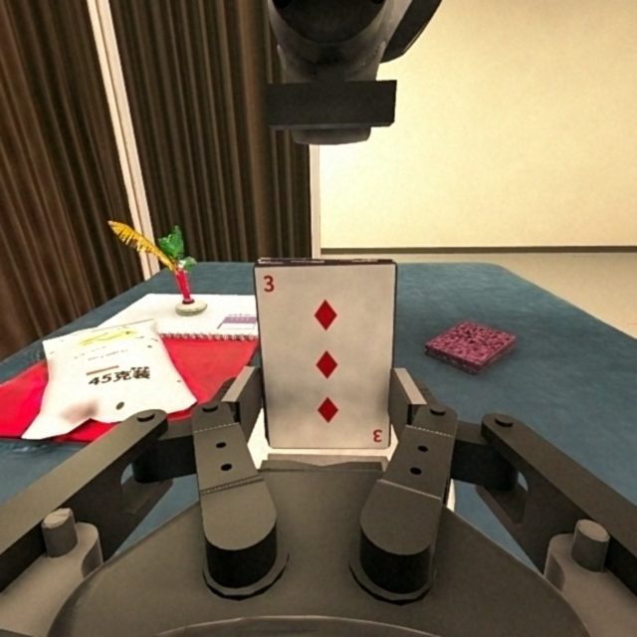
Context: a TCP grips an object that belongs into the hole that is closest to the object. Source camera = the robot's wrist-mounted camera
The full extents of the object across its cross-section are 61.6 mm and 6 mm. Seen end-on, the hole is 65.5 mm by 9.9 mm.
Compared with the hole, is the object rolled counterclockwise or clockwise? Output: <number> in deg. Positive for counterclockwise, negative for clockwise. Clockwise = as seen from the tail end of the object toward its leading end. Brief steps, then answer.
Across its leading end, its midline runs from [267, 444] to [387, 446]
Matched to the hole, that would run from [268, 444] to [387, 446]
So it's rolled about 1° counterclockwise
=> +1

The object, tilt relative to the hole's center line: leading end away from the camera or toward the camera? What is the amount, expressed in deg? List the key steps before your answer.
If it were straight, the object would be seen about 46° from end-on
It's seen about 52° from end-on
Its tail end leans 52 - 46 = 6° away from the camera, so its leading end points toward the camera
=> 6 degrees toward

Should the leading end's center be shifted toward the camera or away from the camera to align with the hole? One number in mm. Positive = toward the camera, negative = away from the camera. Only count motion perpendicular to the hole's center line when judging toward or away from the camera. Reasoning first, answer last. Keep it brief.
Leading end at [327, 445], hole at [328, 461]
Gap along the axis ≈ 14.3 mm
Pushed straight in, it lands at [327, 467]
Its miss has a component of 5.5 px toward the camera
Scale that way ≈ 1.54 px/mm
Offset = 5.5 / 1.54 = 3.6 mm
=> -3.6

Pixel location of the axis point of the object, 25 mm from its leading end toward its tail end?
[326, 400]

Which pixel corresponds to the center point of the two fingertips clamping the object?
[324, 389]

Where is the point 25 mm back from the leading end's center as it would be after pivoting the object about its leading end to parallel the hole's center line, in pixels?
[326, 404]
